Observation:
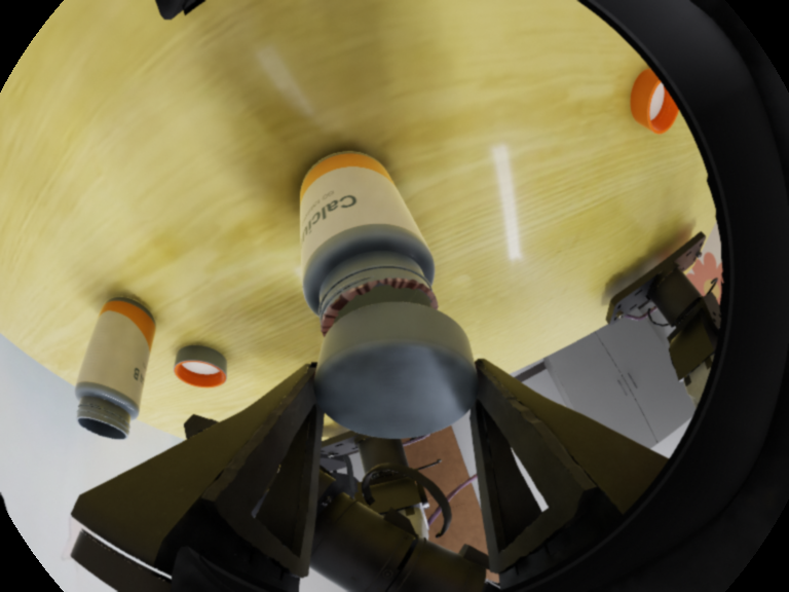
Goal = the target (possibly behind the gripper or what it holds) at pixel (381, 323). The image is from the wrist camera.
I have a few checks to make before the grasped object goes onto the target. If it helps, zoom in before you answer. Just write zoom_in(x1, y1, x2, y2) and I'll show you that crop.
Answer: zoom_in(210, 190, 480, 460)
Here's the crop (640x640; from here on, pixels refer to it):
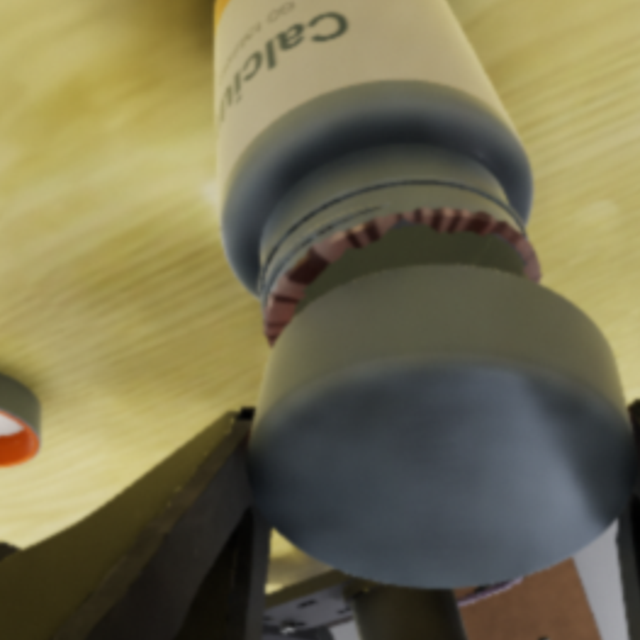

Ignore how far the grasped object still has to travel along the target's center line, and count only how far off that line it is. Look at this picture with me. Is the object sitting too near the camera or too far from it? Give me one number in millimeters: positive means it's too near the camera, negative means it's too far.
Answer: -7.9 mm

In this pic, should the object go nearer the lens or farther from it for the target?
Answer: Nearer

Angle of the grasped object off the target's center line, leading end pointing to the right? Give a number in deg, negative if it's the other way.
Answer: 12

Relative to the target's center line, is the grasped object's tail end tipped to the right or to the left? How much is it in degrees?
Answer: left, 12°

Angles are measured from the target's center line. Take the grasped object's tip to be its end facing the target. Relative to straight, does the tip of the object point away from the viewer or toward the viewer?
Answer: away

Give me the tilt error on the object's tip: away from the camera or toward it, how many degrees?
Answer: Away from the camera, 15°

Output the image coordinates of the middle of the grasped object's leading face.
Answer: [441, 407]

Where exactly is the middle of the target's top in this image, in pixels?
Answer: [408, 316]

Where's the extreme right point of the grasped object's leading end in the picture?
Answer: [619, 380]

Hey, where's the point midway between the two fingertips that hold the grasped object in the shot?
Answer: [440, 444]

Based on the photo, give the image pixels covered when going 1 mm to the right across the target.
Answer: 7.1

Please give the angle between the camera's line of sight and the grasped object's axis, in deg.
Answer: 47°

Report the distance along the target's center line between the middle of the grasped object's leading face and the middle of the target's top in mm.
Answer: 11.3 mm

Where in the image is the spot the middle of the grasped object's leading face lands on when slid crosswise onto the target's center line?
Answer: [427, 382]

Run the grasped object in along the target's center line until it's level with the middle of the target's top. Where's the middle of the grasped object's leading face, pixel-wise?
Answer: [422, 343]
